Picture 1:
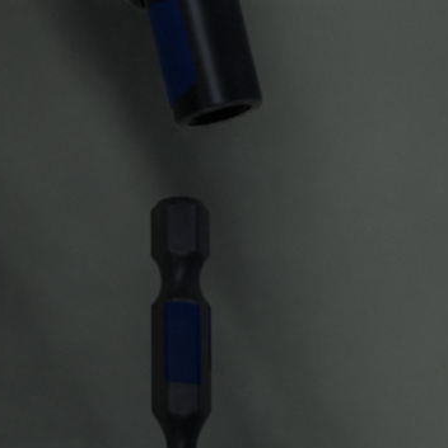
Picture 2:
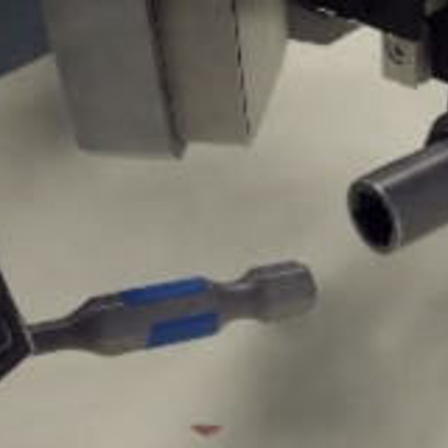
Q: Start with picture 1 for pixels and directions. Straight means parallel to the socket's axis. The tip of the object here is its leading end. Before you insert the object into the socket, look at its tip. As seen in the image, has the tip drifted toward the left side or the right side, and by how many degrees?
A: The right side, 13 degrees
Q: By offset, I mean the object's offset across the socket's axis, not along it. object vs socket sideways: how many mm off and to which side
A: 6.8 mm, left
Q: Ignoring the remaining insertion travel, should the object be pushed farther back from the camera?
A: No.
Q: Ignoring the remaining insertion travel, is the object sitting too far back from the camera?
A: Yes.
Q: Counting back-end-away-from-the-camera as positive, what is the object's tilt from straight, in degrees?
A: -12 degrees
